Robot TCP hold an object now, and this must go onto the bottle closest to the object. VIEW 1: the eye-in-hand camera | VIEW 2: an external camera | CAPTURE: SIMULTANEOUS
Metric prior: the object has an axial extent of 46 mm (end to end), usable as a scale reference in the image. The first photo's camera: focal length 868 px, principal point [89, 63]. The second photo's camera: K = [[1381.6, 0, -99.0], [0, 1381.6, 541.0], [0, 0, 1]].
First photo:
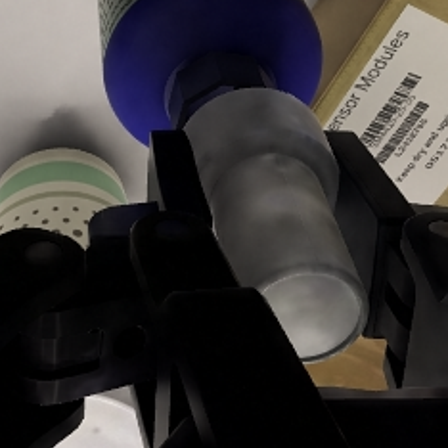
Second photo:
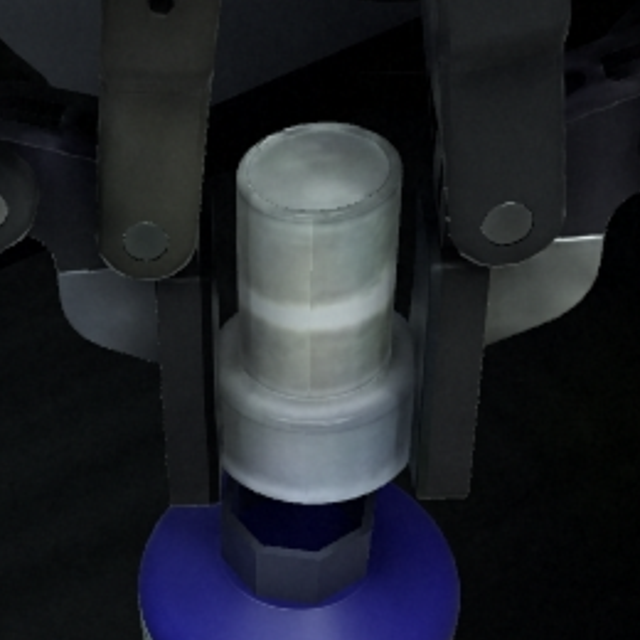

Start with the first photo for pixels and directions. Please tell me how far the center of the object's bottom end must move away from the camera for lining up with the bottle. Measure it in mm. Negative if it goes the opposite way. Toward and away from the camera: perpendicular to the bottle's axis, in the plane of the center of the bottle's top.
2.0
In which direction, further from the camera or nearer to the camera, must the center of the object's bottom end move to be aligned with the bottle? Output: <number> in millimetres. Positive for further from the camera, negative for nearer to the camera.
2.0
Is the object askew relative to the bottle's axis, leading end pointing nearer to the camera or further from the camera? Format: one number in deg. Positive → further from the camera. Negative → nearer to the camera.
4.3
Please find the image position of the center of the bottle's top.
[229, 126]
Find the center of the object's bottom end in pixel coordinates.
[249, 152]
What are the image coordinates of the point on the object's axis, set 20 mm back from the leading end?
[270, 214]
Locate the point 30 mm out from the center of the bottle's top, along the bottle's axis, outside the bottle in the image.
[259, 222]
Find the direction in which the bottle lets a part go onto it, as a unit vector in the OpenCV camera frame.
[-0.03, -0.50, 0.86]
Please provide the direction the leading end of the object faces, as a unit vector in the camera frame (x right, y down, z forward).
[-0.01, -0.44, 0.90]
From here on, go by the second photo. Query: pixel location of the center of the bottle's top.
[298, 497]
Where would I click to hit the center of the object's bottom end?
[311, 429]
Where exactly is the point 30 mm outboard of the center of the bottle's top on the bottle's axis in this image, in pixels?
[306, 361]
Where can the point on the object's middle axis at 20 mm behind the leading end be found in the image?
[314, 325]
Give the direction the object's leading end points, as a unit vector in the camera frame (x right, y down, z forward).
[0.20, 0.64, 0.74]
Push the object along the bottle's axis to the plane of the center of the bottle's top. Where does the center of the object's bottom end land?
[308, 483]
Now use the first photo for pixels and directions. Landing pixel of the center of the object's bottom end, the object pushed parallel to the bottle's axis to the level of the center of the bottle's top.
[237, 116]
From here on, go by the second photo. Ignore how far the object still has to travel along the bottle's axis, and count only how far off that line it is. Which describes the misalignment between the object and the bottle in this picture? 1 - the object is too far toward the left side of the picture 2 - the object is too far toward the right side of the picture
2
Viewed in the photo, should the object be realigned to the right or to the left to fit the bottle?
Left
